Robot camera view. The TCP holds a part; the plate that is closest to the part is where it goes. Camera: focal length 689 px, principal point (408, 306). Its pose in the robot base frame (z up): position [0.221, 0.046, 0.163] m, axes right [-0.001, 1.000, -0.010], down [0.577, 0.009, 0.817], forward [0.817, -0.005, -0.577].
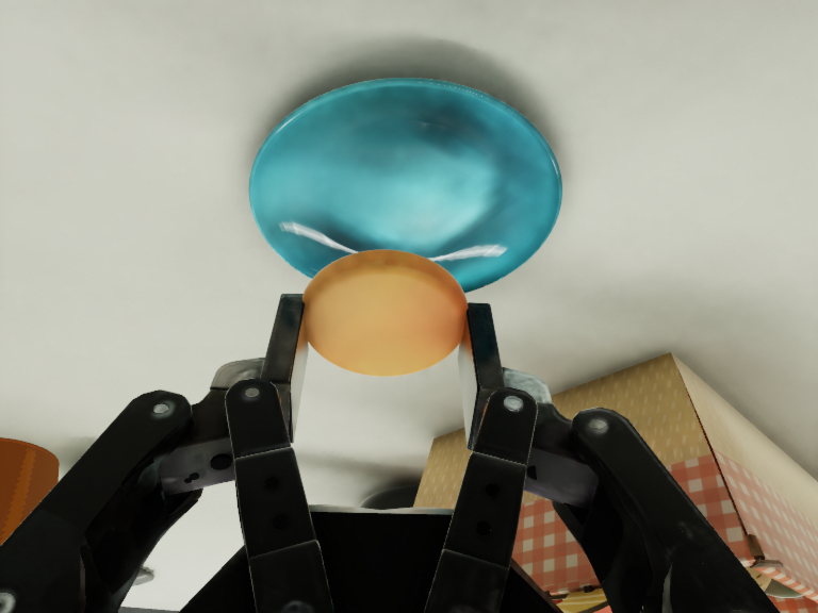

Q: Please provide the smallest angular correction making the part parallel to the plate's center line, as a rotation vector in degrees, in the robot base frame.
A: [0, 10, 0]
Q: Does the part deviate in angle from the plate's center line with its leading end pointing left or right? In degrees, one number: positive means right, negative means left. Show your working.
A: Leading end at (384, 306)
10 mm back along its center line: (383, 332)
If it were straight, that would be at (383, 336)
The difference has a component of 0.0 px right
At about 3.61 px/mm, that's 0.0 / 3.61 = 0.0 mm
Its rear end leans asin(0.0 / 10) = 0° that way
So: 0
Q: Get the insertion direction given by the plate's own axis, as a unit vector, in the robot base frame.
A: [0.00, 0.00, -1.00]
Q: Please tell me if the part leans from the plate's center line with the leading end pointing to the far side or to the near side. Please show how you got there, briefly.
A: If it were straight, the part would be seen about 55° from end-on
It's seen about 45° from end-on
Its rear end leans 55 - 45 = 10° to the near side, so its leading end points to the far side
So: far side
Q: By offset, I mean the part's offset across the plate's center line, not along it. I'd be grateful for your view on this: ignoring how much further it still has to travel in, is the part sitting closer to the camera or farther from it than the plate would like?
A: closer
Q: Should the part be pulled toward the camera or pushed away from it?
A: pushed
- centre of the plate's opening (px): (403, 211)
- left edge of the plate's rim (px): (252, 206)
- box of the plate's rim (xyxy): [254, 87, 556, 298]
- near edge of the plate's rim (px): (409, 85)
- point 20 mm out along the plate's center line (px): (402, 259)
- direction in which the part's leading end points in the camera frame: [0.00, -0.71, 0.71]
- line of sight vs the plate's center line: 47 degrees
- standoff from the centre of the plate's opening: 38.3 mm
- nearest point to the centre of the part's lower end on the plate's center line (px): (401, 309)
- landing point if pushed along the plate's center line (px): (388, 208)
